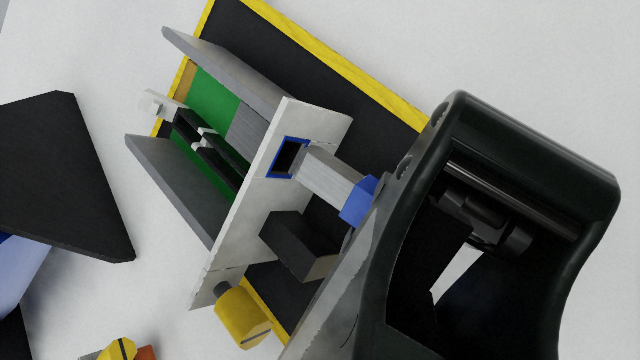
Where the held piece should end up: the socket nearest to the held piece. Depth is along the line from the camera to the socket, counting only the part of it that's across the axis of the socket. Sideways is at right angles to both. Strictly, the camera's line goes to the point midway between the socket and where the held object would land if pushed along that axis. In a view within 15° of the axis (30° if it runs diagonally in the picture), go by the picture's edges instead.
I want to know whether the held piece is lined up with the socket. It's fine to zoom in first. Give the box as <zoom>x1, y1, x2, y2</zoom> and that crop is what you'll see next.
<zoom>240, 80, 400, 240</zoom>
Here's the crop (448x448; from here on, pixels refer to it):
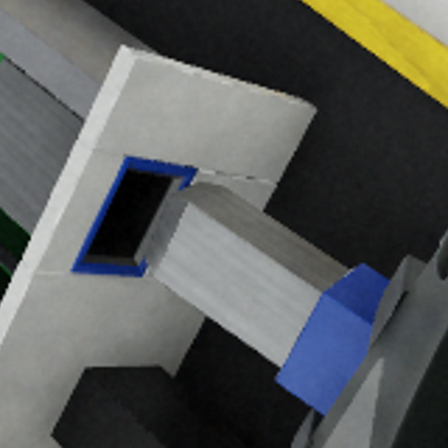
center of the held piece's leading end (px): (170, 219)
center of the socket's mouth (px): (135, 220)
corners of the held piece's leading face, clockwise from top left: (169, 190), (202, 176), (171, 245), (138, 262)
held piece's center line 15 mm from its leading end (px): (265, 284)
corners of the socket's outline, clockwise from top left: (129, 170), (184, 179), (140, 267), (84, 262)
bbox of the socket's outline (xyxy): [84, 170, 184, 267]
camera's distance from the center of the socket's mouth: 14.6 cm
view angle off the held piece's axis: 71 degrees
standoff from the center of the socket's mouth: 4.0 mm
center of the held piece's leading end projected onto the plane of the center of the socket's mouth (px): (151, 203)
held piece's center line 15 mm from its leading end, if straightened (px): (248, 283)
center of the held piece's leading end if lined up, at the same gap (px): (154, 237)
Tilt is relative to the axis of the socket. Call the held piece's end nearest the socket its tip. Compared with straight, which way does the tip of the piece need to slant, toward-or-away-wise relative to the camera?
Away from the camera
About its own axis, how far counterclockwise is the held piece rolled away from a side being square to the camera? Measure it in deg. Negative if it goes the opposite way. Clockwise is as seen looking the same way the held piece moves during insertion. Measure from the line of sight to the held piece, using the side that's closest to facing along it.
30
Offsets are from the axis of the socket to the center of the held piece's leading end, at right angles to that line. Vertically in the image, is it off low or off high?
High
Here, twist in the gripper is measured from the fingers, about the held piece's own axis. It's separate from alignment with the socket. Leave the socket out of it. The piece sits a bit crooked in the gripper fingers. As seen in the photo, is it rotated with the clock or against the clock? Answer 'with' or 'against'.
against
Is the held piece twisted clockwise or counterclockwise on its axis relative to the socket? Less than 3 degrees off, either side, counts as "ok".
counterclockwise
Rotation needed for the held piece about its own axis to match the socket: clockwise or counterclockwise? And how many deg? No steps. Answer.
12 degrees clockwise
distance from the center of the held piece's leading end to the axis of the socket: 3.1 mm
